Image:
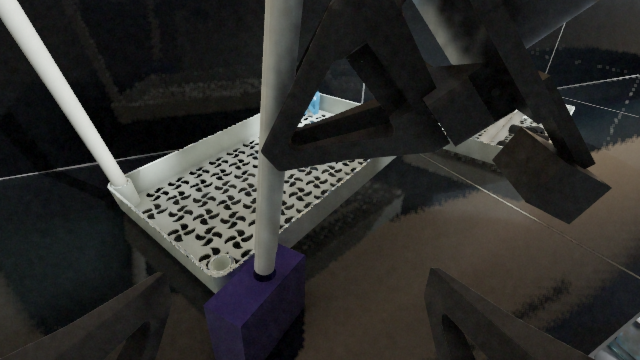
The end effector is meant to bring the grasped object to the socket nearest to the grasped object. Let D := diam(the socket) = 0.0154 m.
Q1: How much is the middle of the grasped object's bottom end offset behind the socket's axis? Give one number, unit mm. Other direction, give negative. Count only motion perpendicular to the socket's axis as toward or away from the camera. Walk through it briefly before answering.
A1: Bottom at x=264, y=268, socket at x=264, y=273
Gap along the axis ≈ 8.1 mm
Pushed straight in, it lands at x=264, y=277
Its miss has a component of 4.3 px toward the viewer
Scale that way ≈ 1.14 px/mm
Offset = 4.3 / 1.14 = 3.8 mm
Answer: -3.8
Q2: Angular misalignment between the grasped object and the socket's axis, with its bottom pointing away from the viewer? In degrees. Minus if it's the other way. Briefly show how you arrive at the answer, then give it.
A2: Bottom at x=264, y=268
50 mm back along its center line: x=268, y=205
If it were straight, that would be at x=259, y=204
The difference has a component of 1.3 px toward the viewer
At about 1.01 px/mm, that's 1.3 / 1.01 = 1.3 mm
Its tail end leans asin(1.3 / 50) = 1° that way, so its bottom points away from the viewer
Answer: 1
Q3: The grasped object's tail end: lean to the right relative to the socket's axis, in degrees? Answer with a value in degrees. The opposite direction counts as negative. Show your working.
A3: Bottom at x=264, y=268
50 mm back along its center line: x=268, y=205
If it were straight, that would be at x=259, y=204
The difference has a component of 9.3 px to the right
At about 1.8 px/mm, that's 9.3 / 1.8 = 5.2 mm
Its tail end leans asin(5.2 / 50) = 6° that way, so its bottom points to the left
Answer: 6
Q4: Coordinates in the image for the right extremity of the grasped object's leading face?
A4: x=274, y=268
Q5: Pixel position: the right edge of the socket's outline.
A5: x=276, y=271
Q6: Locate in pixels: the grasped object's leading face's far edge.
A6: x=263, y=261
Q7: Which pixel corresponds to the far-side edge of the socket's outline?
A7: x=264, y=264
